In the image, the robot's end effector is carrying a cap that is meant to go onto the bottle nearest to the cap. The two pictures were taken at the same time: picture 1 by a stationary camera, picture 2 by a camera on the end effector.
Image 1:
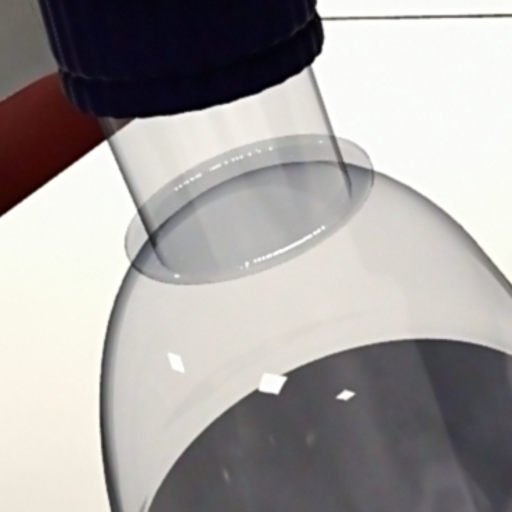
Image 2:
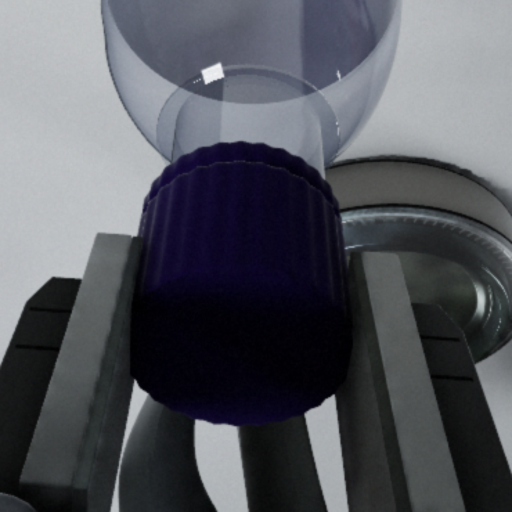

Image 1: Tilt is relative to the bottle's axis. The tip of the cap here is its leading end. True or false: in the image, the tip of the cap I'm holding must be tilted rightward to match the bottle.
True
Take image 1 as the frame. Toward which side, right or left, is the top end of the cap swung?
right
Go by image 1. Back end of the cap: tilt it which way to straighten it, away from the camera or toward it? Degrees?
Toward the camera, 1.7°
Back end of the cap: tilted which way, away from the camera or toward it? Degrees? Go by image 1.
Away from the camera, 1.7°
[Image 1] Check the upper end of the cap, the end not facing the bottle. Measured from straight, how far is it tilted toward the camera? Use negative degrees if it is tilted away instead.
-1.7°
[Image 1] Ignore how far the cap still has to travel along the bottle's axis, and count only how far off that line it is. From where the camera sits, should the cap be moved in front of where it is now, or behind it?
in front
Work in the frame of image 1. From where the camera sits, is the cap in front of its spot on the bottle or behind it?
behind
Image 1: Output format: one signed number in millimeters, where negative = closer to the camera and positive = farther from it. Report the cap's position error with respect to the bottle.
0.7
